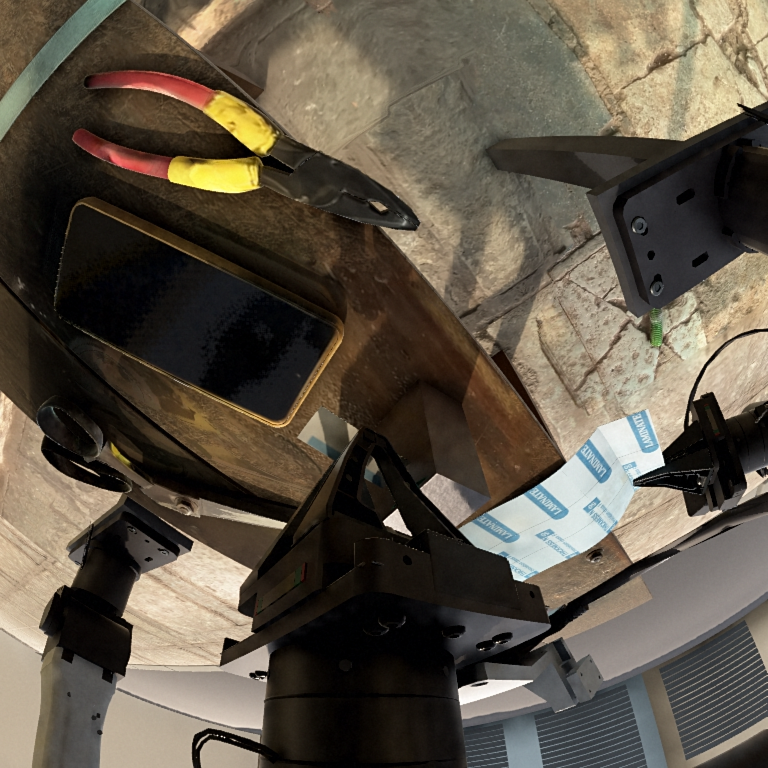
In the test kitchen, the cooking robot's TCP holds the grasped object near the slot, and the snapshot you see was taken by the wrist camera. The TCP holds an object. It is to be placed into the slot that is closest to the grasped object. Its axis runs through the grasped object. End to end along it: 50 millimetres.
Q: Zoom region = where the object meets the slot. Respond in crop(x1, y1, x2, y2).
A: crop(280, 370, 450, 540)
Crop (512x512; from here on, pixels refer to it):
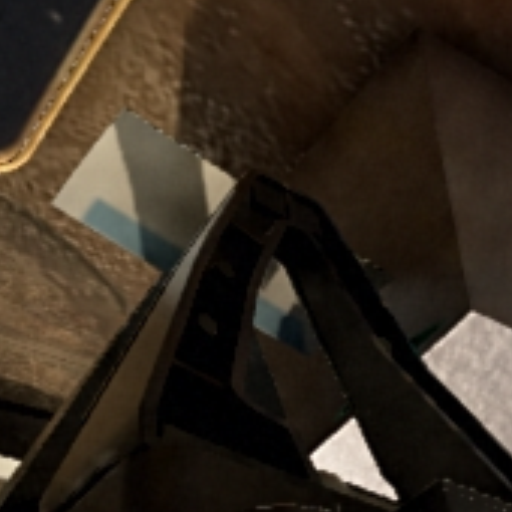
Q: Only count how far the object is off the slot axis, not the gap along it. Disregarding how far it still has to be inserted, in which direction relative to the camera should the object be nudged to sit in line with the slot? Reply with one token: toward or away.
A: toward
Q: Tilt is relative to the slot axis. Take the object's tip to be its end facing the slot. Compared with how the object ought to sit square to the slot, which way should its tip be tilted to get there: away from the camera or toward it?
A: Away from the camera
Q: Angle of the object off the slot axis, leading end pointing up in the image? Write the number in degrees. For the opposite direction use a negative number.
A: -6
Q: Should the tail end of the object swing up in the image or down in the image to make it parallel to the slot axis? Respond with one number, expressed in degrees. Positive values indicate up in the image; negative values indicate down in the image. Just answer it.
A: -6
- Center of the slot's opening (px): [387, 366]
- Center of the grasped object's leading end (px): [351, 316]
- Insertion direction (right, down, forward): [0.82, 0.47, 0.33]
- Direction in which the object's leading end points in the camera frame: [0.80, 0.55, 0.24]
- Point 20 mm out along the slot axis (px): [276, 316]
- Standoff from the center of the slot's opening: 1.0 mm
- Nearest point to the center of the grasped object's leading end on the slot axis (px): [382, 363]
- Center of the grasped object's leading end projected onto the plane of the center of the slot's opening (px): [356, 318]
